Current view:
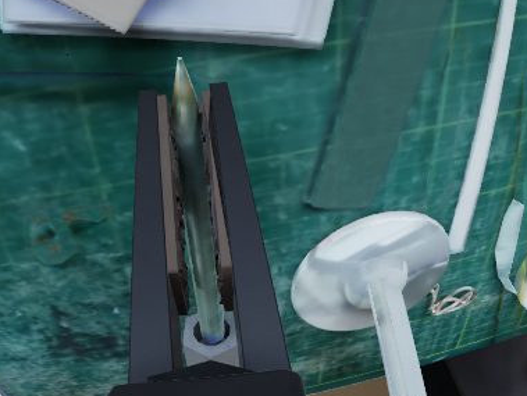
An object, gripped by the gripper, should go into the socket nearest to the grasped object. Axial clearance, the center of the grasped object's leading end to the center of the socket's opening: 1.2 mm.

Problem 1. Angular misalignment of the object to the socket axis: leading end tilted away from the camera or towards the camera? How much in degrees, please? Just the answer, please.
Away, 11 deg
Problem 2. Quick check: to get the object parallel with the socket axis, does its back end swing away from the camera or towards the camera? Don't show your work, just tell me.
Away
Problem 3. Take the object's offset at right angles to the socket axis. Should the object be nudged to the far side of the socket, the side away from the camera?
Yes
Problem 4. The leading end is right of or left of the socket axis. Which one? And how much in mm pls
Right, 0.4 mm
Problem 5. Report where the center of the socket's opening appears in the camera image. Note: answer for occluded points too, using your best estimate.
(211, 330)
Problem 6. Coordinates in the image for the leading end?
(213, 333)
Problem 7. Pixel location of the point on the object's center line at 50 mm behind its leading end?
(205, 273)
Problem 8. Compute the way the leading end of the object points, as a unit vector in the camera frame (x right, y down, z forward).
[0.08, 0.67, 0.74]
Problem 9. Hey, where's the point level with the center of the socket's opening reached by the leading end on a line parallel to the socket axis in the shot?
(213, 335)
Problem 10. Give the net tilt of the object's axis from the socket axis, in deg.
11 deg
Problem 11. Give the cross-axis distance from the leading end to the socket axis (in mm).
2.5 mm
